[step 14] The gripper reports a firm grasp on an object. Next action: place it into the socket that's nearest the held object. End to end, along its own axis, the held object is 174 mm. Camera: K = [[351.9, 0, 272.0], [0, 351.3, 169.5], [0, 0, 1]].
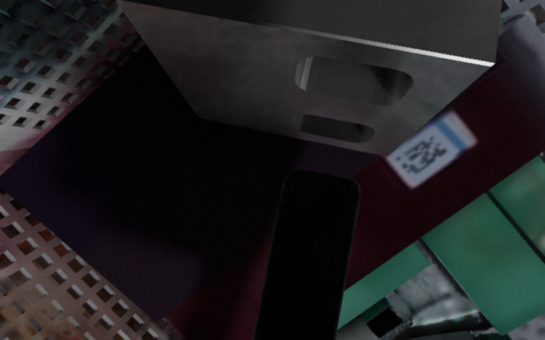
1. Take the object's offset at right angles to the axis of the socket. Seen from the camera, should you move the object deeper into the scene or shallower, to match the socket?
Shallower
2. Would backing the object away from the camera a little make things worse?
Yes
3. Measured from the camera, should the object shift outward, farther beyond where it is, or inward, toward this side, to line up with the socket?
Inward
